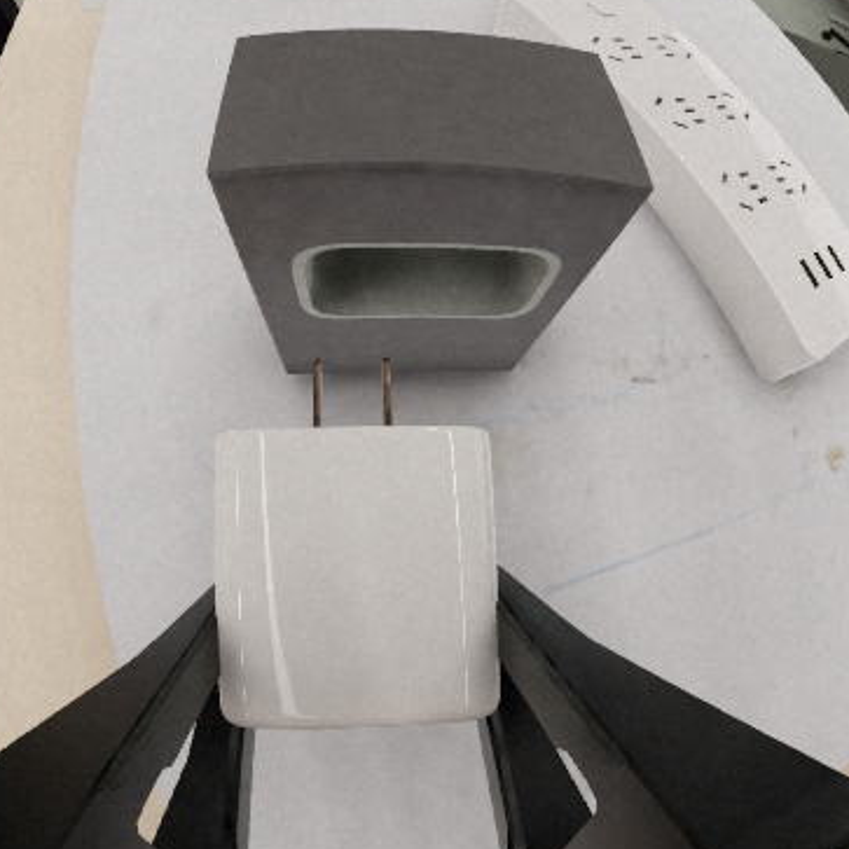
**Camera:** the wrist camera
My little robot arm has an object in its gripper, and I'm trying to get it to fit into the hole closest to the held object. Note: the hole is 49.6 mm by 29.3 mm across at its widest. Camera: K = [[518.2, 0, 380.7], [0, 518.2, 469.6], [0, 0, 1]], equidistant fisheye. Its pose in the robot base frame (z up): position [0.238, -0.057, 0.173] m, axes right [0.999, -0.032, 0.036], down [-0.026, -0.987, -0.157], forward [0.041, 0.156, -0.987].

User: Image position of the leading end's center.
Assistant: [351, 359]
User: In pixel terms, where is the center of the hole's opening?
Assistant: [425, 285]
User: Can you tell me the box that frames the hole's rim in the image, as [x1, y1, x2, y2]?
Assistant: [304, 247, 548, 315]
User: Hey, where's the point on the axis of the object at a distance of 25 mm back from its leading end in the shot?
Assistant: [353, 488]
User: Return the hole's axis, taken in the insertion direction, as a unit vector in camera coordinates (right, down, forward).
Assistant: [-0.03, -0.99, 0.16]
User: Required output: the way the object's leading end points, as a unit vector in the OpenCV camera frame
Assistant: [-0.03, -0.98, 0.18]
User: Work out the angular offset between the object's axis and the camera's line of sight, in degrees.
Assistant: 67.5
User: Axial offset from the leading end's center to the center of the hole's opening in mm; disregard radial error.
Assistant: 17.8 mm
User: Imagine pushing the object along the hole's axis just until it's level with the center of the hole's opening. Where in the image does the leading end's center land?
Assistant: [350, 279]
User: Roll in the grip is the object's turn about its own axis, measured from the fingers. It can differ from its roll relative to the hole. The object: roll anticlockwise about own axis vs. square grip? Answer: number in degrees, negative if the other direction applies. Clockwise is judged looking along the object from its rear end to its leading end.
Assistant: -1.2
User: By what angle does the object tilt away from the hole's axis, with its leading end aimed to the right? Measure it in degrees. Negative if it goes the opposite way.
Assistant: 0.0
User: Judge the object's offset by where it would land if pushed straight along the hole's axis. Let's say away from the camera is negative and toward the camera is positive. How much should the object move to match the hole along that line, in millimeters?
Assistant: -3.6 mm
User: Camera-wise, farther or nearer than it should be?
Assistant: Nearer
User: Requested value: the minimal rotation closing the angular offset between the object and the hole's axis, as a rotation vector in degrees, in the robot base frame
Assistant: [1, 0, 0]
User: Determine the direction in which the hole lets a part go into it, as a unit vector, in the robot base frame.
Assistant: [0.00, 1.00, 0.00]
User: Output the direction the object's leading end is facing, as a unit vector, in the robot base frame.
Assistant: [0.00, 1.00, -0.02]
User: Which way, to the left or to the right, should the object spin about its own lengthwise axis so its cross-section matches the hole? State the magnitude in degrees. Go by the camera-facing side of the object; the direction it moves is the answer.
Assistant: 1.5 degrees left
